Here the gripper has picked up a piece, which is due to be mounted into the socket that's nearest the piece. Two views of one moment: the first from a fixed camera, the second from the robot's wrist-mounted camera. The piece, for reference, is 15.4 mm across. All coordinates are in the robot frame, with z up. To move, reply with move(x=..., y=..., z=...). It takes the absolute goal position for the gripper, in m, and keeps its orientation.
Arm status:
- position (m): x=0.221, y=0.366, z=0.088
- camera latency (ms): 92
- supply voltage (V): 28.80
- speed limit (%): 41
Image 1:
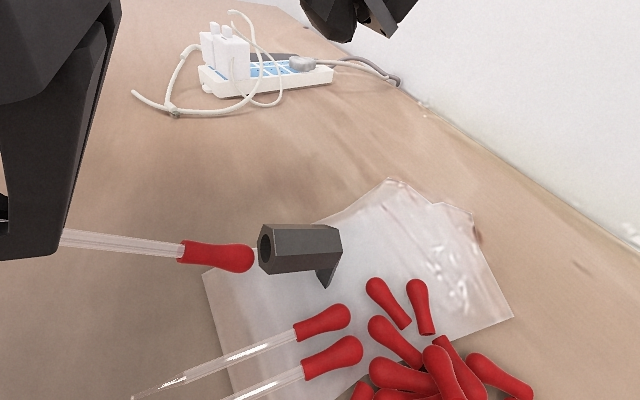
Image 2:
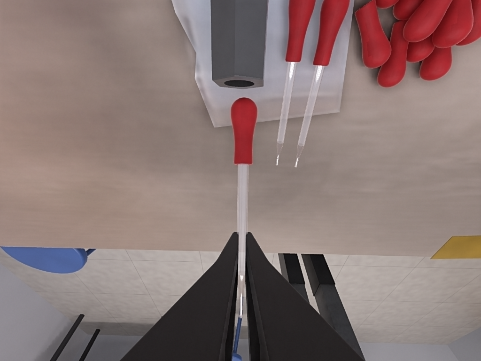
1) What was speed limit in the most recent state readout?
41%
